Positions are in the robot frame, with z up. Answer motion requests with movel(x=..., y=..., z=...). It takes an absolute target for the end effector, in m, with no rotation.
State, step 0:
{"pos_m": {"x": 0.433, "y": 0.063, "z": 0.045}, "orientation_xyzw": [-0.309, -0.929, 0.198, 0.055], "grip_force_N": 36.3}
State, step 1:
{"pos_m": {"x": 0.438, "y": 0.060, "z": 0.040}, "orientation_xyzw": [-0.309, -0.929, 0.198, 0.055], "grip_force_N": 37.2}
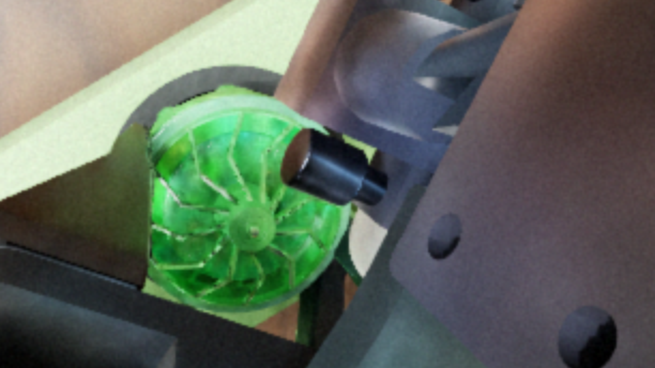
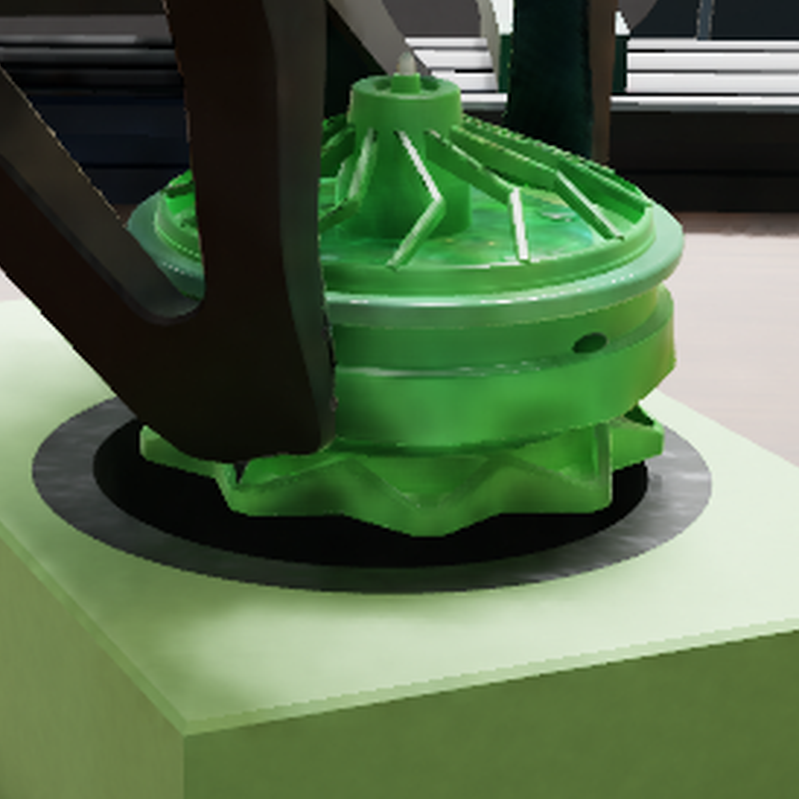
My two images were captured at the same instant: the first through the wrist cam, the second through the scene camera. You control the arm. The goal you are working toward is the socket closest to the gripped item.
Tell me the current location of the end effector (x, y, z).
{"x": 0.438, "y": 0.060, "z": 0.040}

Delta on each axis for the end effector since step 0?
{"x": 0.005, "y": -0.003, "z": -0.005}

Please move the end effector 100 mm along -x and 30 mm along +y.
movel(x=0.338, y=0.090, z=0.040)
